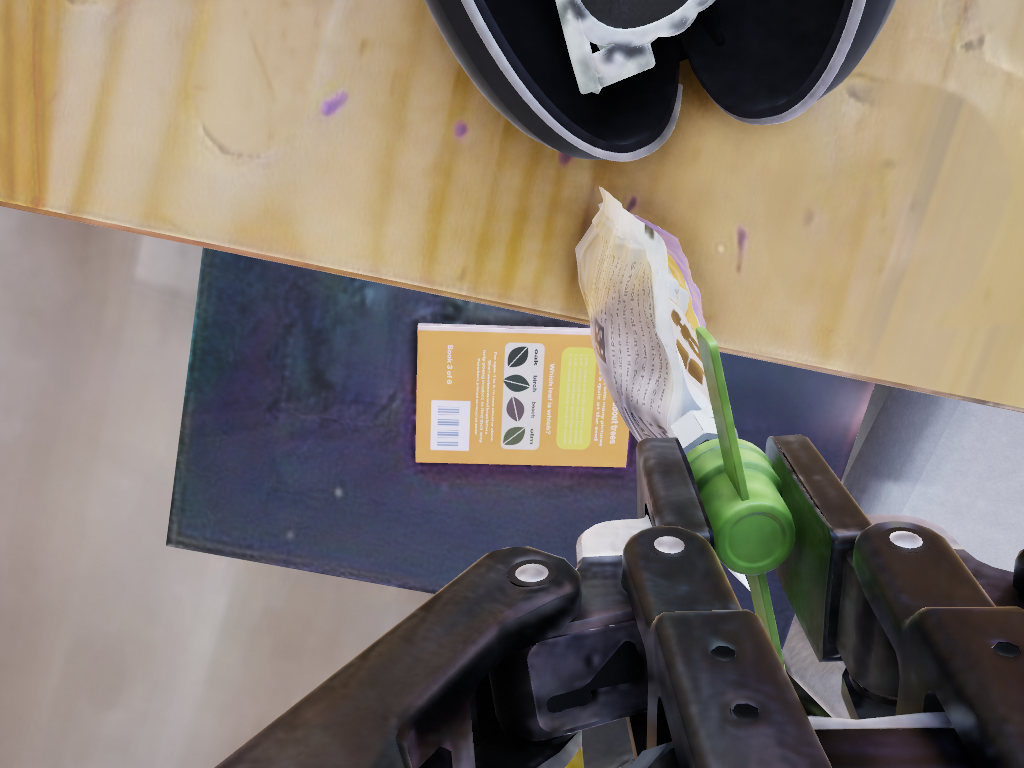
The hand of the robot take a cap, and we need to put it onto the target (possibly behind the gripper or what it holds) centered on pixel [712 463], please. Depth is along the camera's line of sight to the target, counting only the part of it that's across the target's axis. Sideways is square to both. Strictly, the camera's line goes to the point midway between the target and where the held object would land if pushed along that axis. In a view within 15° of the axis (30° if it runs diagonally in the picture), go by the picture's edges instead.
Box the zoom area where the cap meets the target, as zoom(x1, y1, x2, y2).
zoom(640, 400, 790, 550)
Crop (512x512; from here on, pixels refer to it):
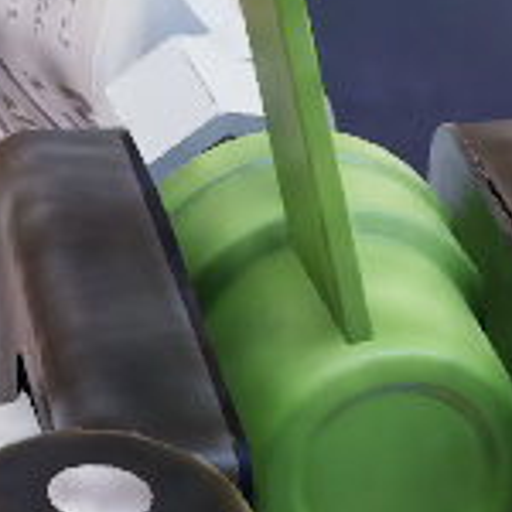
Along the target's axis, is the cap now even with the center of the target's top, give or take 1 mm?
no
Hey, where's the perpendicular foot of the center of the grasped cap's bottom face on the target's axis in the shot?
(282, 279)
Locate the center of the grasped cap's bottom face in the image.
(279, 289)
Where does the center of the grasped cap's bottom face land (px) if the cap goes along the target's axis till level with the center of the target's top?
(243, 227)
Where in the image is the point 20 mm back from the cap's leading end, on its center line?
(400, 480)
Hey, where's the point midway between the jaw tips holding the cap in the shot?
(267, 298)
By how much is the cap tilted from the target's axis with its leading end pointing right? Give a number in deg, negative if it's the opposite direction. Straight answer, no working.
-1
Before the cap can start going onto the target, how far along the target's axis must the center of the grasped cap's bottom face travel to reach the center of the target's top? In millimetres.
8.1 mm
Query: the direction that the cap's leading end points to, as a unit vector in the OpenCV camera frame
[-0.07, -0.33, 0.94]
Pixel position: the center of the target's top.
(247, 218)
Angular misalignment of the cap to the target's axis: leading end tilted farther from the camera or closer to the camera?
closer
